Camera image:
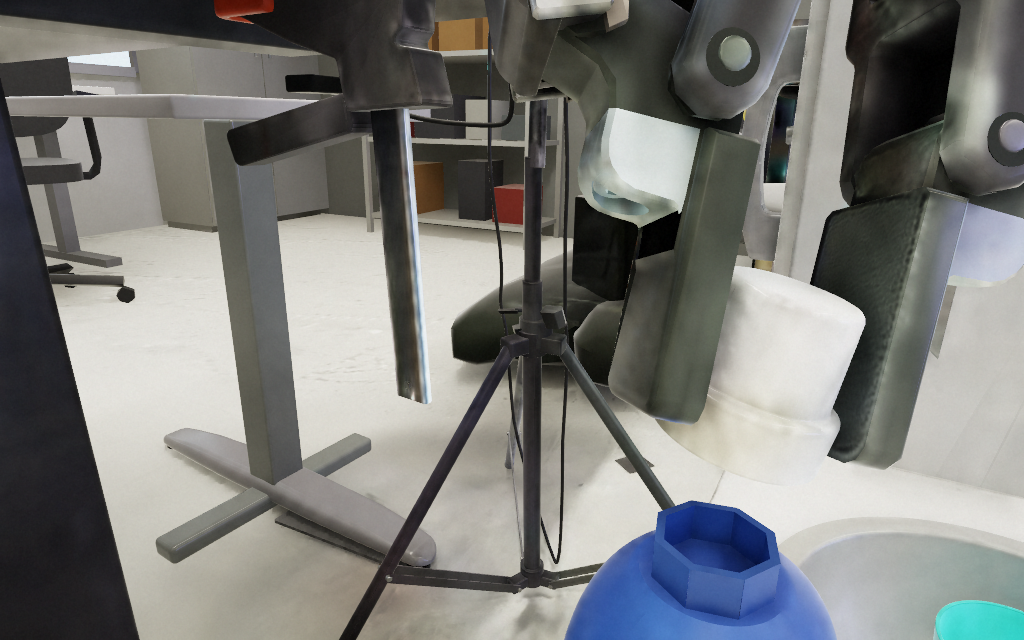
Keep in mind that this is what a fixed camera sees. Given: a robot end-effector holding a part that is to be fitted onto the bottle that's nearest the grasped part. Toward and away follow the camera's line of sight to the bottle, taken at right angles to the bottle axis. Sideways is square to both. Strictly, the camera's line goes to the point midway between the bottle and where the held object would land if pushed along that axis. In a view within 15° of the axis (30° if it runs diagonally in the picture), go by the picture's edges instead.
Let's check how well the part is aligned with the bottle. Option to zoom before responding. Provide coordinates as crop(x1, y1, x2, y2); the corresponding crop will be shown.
crop(530, 160, 1010, 640)
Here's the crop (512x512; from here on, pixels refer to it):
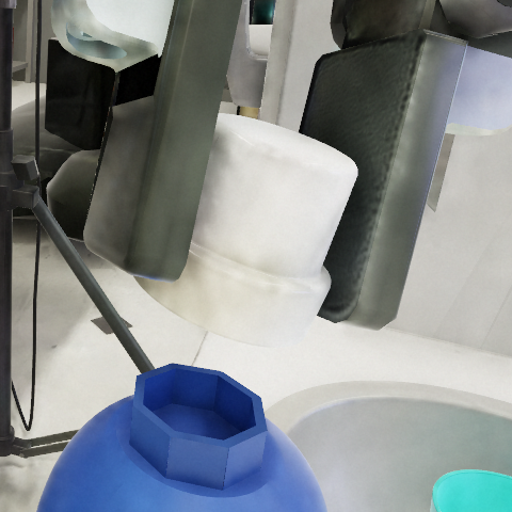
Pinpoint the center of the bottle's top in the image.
(197, 400)
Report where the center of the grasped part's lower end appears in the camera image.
(213, 294)
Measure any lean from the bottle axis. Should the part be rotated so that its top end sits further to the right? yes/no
no
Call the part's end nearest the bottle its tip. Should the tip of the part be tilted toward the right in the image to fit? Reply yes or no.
yes
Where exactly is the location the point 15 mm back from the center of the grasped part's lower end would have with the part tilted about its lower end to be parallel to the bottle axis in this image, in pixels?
(226, 192)
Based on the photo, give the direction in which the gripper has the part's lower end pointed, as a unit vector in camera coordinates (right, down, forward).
[-0.26, 0.91, 0.32]
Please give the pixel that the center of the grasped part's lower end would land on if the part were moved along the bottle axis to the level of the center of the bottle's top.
(198, 401)
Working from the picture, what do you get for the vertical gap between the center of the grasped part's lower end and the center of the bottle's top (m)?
0.0178
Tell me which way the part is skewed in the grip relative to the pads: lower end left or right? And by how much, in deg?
1° left
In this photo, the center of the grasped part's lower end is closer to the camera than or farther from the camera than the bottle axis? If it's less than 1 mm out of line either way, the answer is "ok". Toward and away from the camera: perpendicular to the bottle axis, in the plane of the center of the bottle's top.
ok
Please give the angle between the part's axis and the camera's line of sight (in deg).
68
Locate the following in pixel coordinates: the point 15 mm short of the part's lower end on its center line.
(255, 197)
